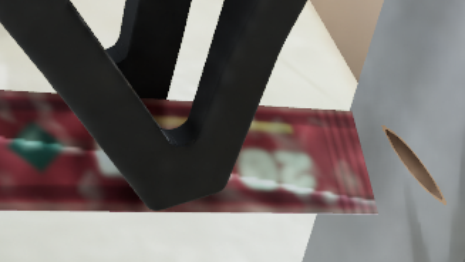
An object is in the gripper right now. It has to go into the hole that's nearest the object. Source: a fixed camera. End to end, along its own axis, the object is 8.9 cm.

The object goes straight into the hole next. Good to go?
Yes. It's lined up and straight, so slide it straight in.
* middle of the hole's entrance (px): (413, 163)
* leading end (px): (366, 161)
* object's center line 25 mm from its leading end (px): (251, 157)
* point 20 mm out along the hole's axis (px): (324, 161)
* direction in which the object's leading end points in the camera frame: [0.85, 0.01, 0.53]

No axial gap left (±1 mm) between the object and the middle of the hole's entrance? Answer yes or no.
no
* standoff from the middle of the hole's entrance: 10.7 mm
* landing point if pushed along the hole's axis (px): (413, 162)
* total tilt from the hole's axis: 0.7 deg
